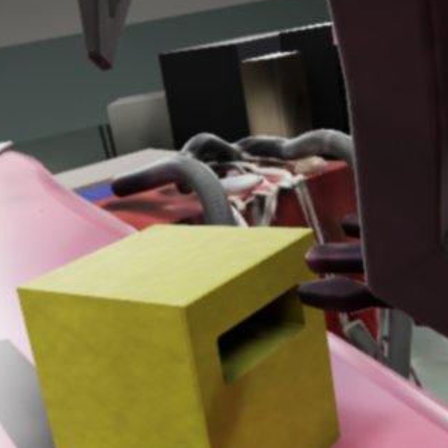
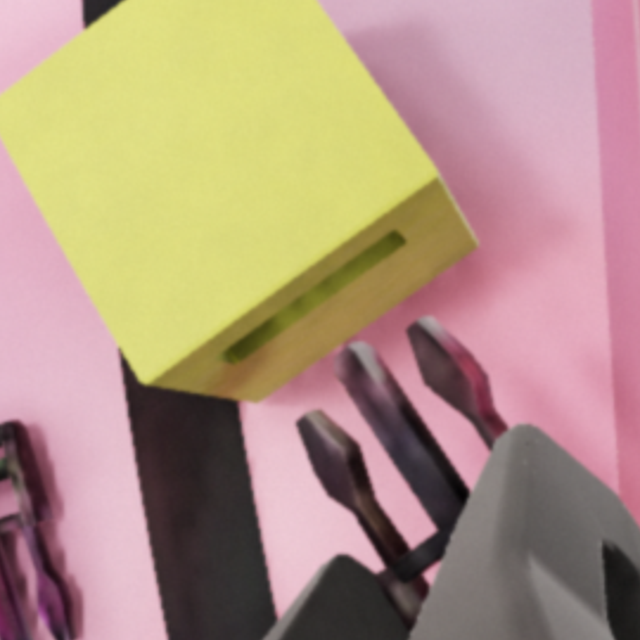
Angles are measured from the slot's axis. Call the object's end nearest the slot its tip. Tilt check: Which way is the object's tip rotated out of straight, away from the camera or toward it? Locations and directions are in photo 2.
The tip is rotated 3° away from the camera.
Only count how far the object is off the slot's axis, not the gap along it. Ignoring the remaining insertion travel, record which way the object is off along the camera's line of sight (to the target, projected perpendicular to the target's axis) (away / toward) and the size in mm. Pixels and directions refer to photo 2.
Toward, 13 mm
